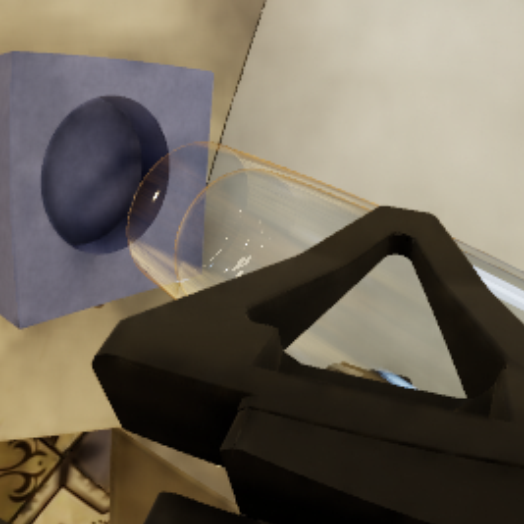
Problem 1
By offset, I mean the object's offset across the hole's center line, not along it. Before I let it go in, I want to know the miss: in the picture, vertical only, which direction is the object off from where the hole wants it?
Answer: Down
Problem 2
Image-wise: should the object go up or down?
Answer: Up
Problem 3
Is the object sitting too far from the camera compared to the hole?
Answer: Yes
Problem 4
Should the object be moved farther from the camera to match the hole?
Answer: No
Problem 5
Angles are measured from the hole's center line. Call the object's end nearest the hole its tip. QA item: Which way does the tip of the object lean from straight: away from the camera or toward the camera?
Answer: The tip leans 3° away from the camera.
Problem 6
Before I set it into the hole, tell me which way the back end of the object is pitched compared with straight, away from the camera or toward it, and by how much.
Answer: Toward the camera by 3°
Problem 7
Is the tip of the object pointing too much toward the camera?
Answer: No
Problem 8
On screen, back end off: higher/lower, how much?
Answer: Lower, 11°
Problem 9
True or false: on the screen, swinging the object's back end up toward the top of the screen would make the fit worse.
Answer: False
